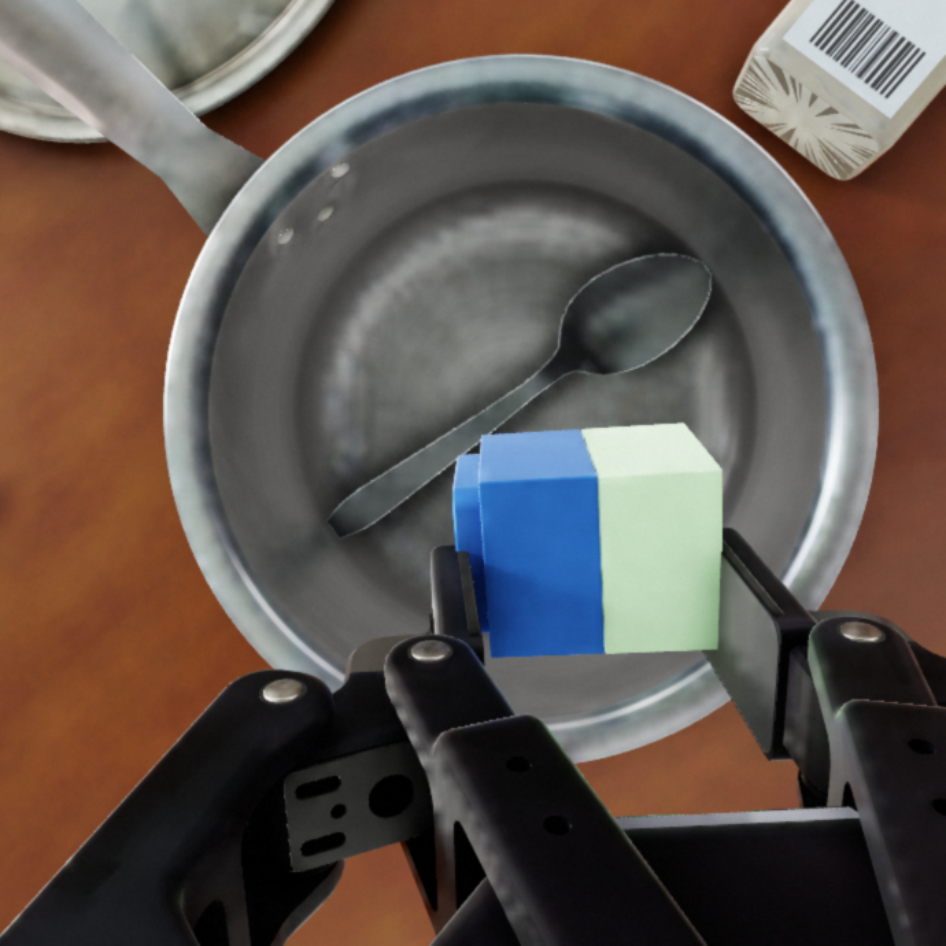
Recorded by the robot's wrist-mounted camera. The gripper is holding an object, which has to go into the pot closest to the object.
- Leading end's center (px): (584, 505)
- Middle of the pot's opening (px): (499, 412)
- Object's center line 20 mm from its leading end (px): (595, 542)
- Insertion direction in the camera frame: [0.16, -0.01, 0.99]
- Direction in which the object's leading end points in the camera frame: [0.08, -0.23, 0.97]
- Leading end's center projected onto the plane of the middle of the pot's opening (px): (583, 497)

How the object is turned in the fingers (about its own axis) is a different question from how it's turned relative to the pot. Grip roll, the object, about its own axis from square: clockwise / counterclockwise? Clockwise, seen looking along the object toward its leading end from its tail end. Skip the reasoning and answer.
Counterclockwise

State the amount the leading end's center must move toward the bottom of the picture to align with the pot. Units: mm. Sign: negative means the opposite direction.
-18.3

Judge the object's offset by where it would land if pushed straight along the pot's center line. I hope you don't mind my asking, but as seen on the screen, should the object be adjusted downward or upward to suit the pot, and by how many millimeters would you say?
Upward, 18.3 mm

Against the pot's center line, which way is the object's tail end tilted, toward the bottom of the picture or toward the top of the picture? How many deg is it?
13° down

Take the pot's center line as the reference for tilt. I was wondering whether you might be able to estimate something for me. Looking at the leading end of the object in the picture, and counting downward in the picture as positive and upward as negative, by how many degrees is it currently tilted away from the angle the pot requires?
-13°

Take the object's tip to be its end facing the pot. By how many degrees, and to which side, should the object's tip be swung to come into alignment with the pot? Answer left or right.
5 degrees, right

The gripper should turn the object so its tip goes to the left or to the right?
So the tip goes to the right.

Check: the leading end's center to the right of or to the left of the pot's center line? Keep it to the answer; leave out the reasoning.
Right
